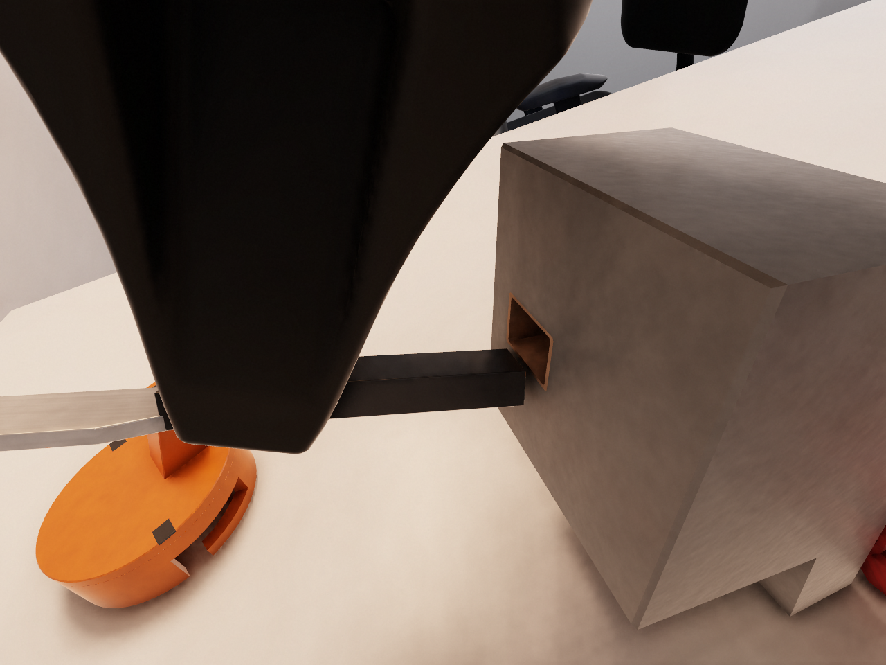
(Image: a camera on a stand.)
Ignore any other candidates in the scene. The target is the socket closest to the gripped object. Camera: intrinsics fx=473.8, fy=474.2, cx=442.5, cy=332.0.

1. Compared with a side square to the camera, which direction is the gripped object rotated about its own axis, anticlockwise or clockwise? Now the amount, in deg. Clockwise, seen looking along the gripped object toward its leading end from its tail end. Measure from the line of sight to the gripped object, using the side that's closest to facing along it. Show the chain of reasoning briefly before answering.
Across its leading end, its midline runs from (515, 392) to (516, 358)
Square to the camera, that would run from (517, 394) to (514, 357)
So it's rolled about 24° clockwise
So: clockwise, 24°
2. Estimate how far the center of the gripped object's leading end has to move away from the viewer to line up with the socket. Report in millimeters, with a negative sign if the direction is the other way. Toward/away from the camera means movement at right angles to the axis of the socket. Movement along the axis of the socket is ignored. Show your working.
Leading end at (515, 375), socket at (527, 339)
Gap along the axis ≈ 1.7 mm
Pushed straight in, it lands at (523, 373)
Its miss has a component of 11.1 px away from the viewer
Scale that way ≈ 2.14 px/mm
Offset = 11.1 / 2.14 = 5.2 mm
So: -5.2
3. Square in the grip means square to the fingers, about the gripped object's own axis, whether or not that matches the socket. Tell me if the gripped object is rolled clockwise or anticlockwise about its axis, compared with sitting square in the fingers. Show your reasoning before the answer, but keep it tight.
Across its leading end, its midline runs from (515, 392) to (516, 358)
Square in the fingers, that would run from (514, 390) to (517, 360)
So it's rolled about 10° anticlockwise
So: anticlockwise
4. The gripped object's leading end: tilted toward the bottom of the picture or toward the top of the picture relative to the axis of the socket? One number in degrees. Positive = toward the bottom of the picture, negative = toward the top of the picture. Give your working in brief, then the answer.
Leading end at (515, 375)
50 mm back along its center line: (243, 392)
If it were straight, that would be at (241, 437)
The difference has a component of 44.2 px toward the top of the picture
At about 5.84 px/mm, that's 44.2 / 5.84 = 7.6 mm
Its tail end leans asin(7.6 / 50) = 9° that way, so its leading end points toward the bottom of the picture
So: 9
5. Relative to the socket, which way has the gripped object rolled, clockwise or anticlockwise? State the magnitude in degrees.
anticlockwise, 15°
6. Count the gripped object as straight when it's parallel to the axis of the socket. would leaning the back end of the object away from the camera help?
no
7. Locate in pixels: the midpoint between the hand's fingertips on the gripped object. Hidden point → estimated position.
(251, 404)
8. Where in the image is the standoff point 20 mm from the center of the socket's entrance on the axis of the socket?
(422, 361)
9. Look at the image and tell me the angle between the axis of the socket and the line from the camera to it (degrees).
66°
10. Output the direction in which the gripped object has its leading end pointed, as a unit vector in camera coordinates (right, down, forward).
[0.99, -0.05, 0.14]
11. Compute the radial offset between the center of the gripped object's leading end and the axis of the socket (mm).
8.0 mm
